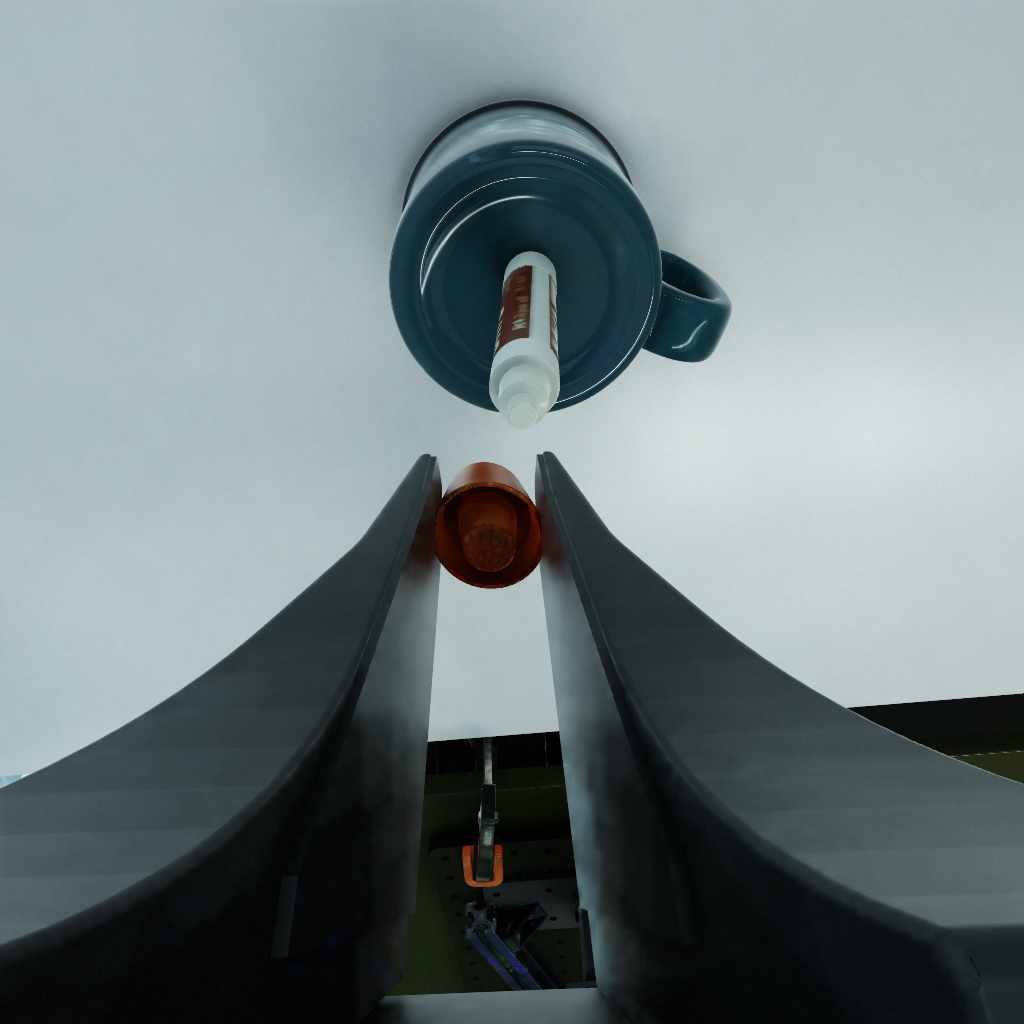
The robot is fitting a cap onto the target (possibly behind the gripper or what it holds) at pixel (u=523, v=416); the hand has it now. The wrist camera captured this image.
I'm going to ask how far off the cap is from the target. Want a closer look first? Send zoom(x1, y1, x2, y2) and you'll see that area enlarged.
zoom(350, 370, 630, 650)
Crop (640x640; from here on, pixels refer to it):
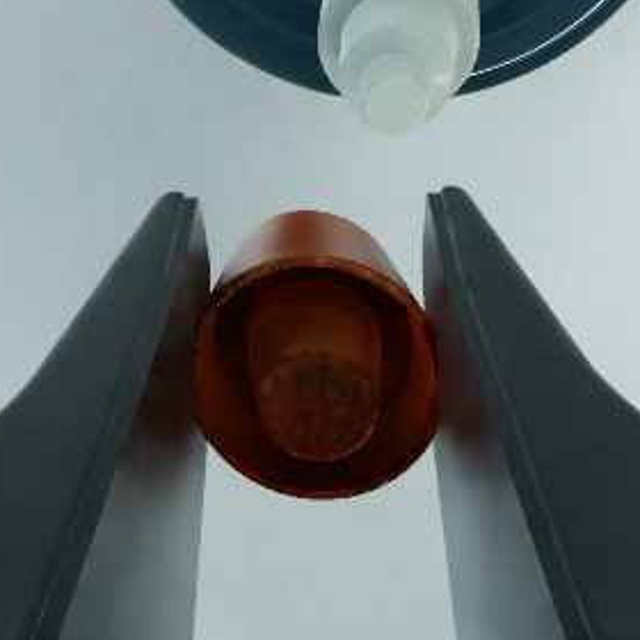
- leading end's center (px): (312, 294)
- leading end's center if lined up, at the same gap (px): (405, 275)

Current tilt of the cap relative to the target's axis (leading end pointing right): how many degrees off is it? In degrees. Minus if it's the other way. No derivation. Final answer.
1.1

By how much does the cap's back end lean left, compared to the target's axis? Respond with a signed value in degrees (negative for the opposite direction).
1.1

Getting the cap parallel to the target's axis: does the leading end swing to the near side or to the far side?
near side

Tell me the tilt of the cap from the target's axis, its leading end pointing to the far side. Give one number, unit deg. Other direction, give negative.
14.2

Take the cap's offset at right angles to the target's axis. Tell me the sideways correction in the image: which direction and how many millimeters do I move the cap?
Right, 7.8 mm

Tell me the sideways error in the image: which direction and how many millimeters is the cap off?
Left, 7.8 mm

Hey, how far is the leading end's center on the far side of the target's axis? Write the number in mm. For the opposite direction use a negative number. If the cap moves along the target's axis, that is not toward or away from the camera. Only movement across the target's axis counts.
1.7

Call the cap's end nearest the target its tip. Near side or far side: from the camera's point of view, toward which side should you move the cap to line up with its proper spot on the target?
Near side
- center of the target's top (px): (395, 107)
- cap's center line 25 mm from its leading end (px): (297, 406)
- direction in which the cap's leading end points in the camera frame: [0.01, -0.33, 0.94]
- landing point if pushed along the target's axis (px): (316, 124)
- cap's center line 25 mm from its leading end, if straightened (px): (307, 483)
